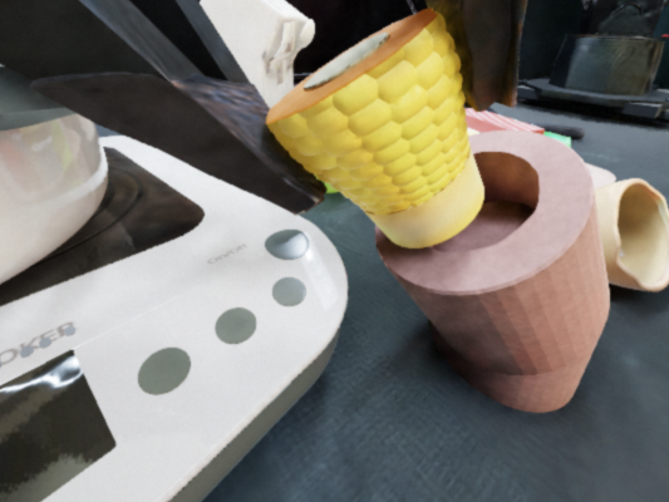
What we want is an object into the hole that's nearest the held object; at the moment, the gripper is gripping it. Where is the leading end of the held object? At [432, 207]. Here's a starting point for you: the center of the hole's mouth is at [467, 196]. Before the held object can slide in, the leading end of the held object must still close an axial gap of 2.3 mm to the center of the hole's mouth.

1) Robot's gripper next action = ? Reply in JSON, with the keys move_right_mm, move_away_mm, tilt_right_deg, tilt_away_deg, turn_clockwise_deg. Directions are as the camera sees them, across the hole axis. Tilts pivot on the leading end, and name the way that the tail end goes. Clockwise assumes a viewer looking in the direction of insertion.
{"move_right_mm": 8.6, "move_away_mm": 0.8, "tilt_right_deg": 1, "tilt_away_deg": -5, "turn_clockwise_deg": 0}

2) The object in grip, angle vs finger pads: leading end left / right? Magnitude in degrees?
0°

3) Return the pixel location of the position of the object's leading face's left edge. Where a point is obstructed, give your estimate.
[386, 231]

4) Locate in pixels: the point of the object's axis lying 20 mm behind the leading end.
[393, 142]

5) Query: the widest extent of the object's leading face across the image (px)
108

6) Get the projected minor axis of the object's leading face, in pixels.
65

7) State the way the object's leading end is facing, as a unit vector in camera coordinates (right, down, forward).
[0.50, 0.74, 0.46]

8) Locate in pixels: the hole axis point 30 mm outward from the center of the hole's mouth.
[418, 92]

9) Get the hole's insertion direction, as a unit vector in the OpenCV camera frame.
[0.47, 0.70, 0.54]

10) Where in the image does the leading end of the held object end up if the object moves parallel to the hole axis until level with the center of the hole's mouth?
[436, 213]
